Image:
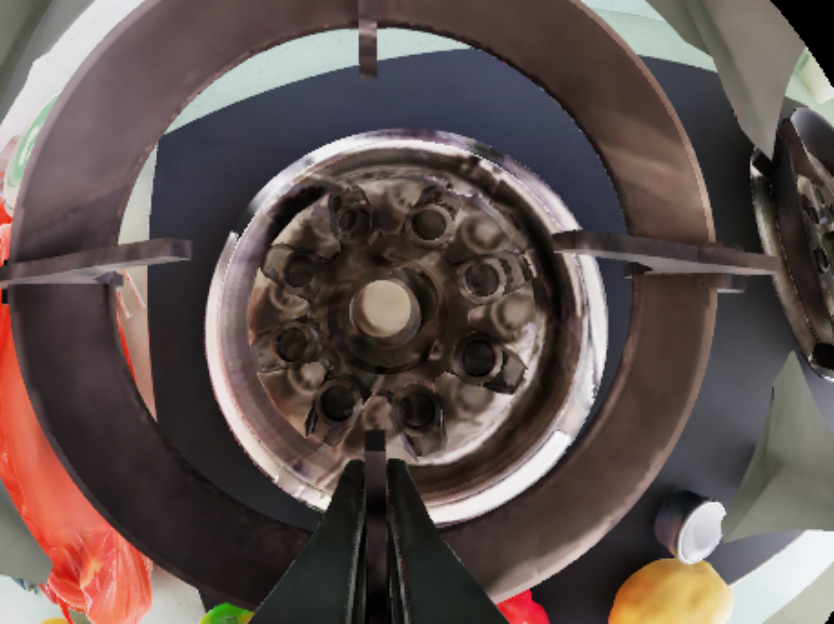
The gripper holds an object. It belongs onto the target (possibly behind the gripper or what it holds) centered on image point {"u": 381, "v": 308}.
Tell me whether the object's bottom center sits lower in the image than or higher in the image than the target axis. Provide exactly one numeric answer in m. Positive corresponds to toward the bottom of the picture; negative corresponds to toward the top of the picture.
-0.009
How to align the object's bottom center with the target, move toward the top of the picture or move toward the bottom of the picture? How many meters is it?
0.009 m down
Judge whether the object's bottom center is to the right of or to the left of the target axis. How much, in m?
0.002 m right
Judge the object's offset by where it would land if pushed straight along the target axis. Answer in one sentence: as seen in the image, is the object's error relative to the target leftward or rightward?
Its error is rightward.
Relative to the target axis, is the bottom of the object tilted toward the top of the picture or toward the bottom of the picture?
Up
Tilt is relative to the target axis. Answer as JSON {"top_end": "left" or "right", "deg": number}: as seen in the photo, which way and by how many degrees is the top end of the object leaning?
{"top_end": "right", "deg": 9}
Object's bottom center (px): [372, 263]
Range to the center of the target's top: 16.4 cm
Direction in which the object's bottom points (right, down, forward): [0.00, -0.09, 1.00]
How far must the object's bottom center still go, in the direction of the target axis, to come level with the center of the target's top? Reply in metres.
Can't tell exactly from nearly end-on: about 0.032 to 0.050 m. A side view would help.
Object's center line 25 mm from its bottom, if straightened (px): [358, 237]
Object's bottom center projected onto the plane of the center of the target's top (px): [386, 288]
